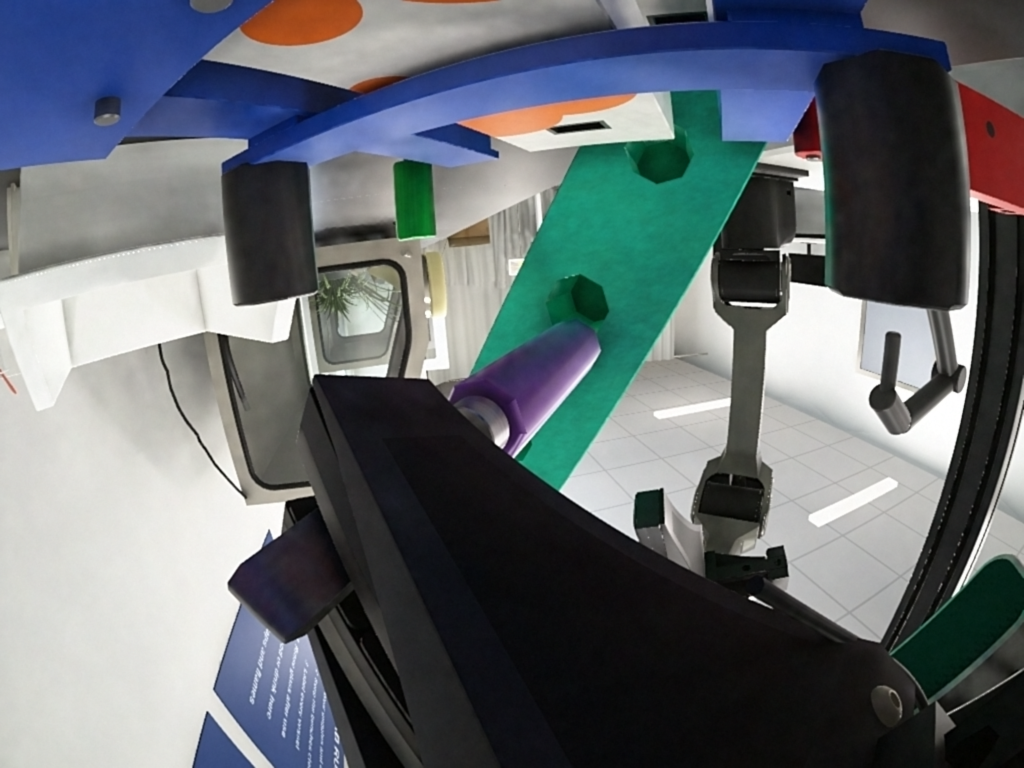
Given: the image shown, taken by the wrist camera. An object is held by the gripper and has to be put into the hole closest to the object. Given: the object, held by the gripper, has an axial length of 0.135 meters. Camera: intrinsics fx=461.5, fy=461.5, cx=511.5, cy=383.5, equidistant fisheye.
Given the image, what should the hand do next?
Shift the object 13 mm up in the image. Then push it straight in.
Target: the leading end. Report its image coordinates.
[574, 345]
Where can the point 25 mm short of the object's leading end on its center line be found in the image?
[553, 363]
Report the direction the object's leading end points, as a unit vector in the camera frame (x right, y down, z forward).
[0.38, -0.29, 0.88]
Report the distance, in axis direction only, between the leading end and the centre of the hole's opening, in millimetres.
3
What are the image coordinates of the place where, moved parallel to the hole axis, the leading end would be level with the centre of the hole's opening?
[576, 343]
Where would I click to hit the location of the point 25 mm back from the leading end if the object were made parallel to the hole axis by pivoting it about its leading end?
[554, 362]
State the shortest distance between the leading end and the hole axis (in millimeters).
13
